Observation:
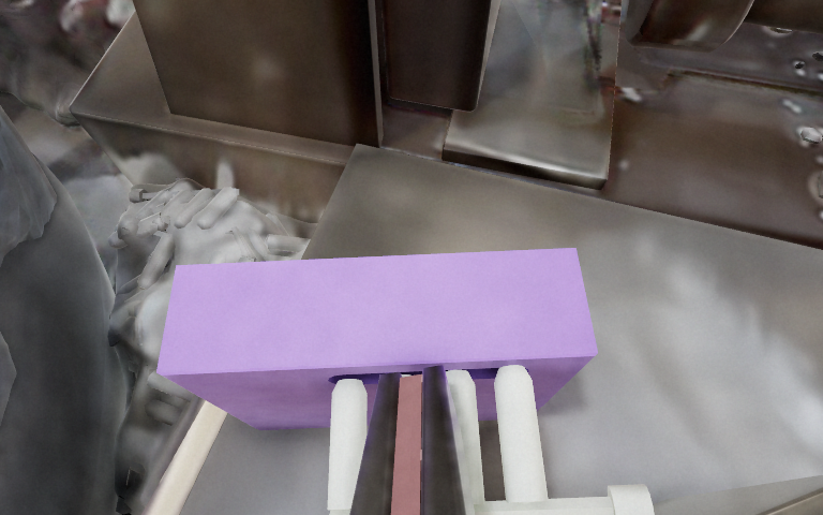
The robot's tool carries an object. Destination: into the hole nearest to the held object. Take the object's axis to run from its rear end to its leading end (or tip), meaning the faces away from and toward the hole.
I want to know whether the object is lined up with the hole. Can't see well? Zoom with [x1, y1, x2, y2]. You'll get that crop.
[240, 105, 650, 515]
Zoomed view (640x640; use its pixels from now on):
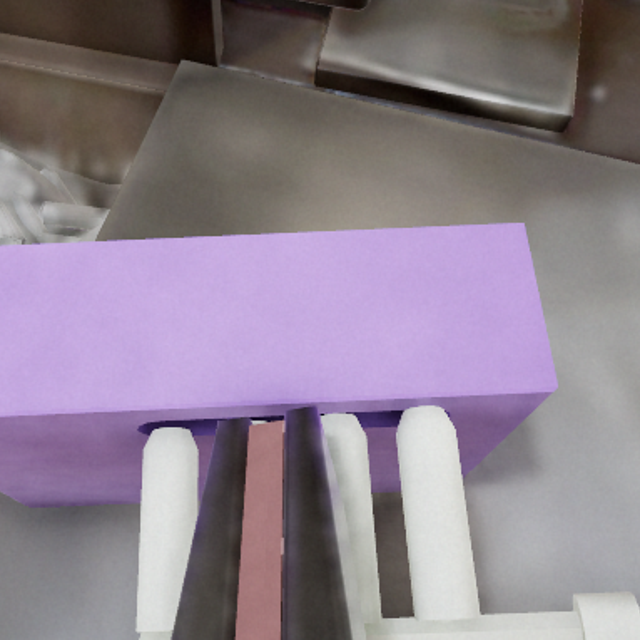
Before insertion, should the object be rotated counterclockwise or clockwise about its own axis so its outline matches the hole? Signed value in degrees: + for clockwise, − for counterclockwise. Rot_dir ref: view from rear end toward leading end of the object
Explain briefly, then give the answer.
Across its leading end, its midline runs from [149, 433] to [448, 409]
Matched to the hole, that would run from [142, 427] to [445, 416]
So it's rolled about 11° counterclockwise
Final answer: 11
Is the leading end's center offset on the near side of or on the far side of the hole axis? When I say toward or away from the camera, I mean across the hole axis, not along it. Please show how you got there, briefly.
Leading end at [293, 421], hole at [294, 423]
Gap along the axis ≈ 0.7 mm
Pushed straight in, it lands at [293, 417]
Its miss has a component of 6.0 px to the near side
Scale that way ≈ 1.63 px/mm
Offset = 6.0 / 1.63 = 3.7 mm
Final answer: near side
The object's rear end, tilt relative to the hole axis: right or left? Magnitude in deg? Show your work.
Leading end at [293, 421]
10 mm back along its center line: [296, 489]
If it were straight, that would be at [297, 489]
The difference has a component of 0.7 px left
At about 6.81 px/mm, that's 0.7 / 6.81 = 0.1 mm
Its rear end leans asin(0.1 / 10) = 1° that way, so its leading end points right
Final answer: 1 degree left
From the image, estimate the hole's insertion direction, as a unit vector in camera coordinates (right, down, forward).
[-0.04, -0.89, 0.45]
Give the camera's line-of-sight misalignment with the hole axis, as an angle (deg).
76
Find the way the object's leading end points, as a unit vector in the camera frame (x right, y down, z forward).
[-0.03, -0.89, 0.45]
